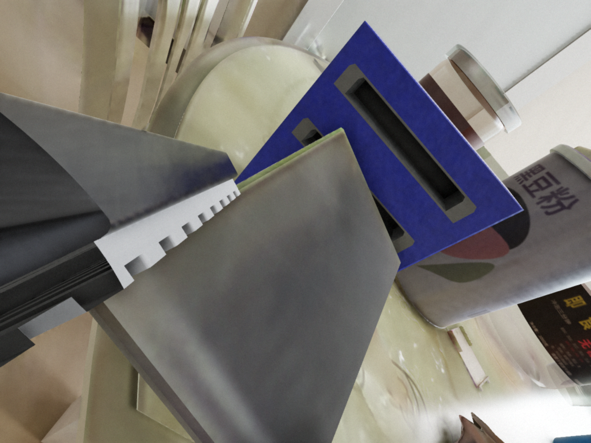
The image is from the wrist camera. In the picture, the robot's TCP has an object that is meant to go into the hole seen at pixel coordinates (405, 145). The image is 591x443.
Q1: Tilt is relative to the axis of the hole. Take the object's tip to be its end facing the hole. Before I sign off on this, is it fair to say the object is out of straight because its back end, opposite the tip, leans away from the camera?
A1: Yes

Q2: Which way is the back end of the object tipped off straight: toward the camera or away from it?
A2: The back end is tipped away from the camera.

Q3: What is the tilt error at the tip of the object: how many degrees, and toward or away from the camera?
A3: 7.0° toward the camera

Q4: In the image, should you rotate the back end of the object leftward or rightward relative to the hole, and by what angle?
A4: Rightward, 4.5°

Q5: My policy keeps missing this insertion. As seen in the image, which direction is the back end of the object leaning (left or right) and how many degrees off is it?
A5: Left, 4.5 degrees

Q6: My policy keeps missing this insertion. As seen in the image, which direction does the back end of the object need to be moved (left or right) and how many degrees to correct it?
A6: Right, 4.5 degrees

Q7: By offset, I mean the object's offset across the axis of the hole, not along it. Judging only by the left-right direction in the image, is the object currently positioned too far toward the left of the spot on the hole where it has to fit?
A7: Yes

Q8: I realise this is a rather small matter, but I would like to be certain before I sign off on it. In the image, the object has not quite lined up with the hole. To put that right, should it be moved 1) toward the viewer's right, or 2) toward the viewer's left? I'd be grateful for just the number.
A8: 1

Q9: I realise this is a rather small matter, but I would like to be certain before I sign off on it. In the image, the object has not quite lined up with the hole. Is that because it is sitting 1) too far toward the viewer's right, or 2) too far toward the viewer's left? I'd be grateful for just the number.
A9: 2

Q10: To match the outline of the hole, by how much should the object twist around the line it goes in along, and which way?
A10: Anticlockwise, 18.1°.

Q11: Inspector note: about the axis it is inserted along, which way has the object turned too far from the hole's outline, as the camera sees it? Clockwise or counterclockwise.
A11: clockwise

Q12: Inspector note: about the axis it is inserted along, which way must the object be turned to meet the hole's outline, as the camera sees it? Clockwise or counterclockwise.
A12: counterclockwise

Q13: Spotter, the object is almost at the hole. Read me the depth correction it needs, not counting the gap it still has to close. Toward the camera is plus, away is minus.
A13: +25 mm

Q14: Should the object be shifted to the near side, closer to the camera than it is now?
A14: Yes
